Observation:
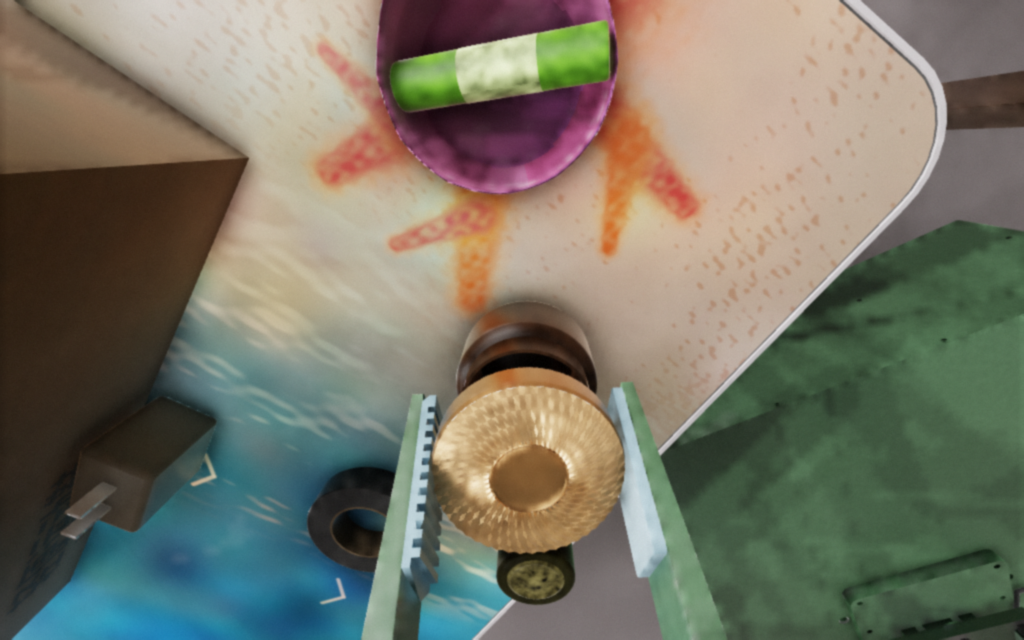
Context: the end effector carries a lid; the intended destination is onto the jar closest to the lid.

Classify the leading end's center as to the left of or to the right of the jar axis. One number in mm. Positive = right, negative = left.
0.3
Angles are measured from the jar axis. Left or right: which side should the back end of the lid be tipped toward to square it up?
Left
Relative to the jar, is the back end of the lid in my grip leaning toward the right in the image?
Yes
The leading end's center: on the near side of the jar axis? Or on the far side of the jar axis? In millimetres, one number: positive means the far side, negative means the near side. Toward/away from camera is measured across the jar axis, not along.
-0.1
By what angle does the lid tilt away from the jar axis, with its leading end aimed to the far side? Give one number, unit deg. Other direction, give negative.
7
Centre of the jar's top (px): (525, 408)
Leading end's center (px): (526, 450)
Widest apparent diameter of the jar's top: 131 px
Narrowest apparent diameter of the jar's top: 109 px
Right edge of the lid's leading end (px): (615, 449)
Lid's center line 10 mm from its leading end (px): (528, 470)
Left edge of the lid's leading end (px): (436, 451)
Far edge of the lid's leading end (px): (526, 525)
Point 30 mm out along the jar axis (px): (525, 468)
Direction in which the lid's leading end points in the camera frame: [-0.02, -0.27, 0.96]
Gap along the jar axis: 22.2 mm
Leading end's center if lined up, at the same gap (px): (525, 450)
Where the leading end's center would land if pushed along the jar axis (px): (526, 407)
